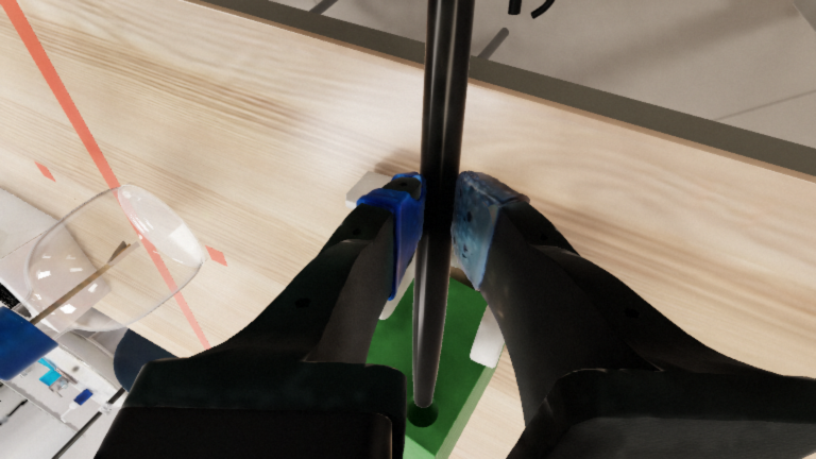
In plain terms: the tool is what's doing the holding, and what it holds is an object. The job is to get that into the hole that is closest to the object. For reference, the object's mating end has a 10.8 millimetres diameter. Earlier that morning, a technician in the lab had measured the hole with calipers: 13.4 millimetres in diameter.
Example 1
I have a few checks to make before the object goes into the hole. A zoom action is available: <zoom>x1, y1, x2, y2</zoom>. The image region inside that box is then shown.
<zoom>360, 340, 470, 450</zoom>
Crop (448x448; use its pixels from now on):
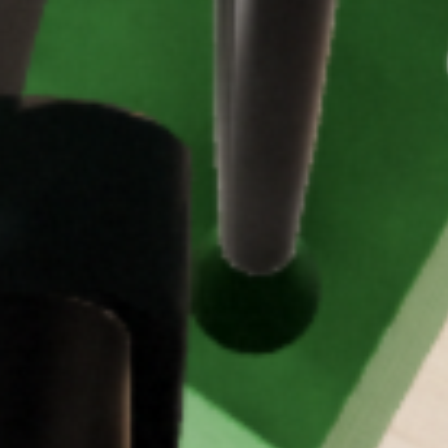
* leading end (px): [256, 255]

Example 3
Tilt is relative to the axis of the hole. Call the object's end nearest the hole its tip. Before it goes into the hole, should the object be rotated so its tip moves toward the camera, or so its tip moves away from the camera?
It should be rotated so its tip moves away from the camera.
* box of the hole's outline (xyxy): [185, 217, 320, 354]
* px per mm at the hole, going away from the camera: 10.3
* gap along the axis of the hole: 8 mm
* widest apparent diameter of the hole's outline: 139 px
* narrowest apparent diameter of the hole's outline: 134 px
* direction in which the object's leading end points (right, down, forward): [-0.03, 0.90, 0.43]
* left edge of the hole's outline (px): [185, 274]
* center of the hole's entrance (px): [252, 283]
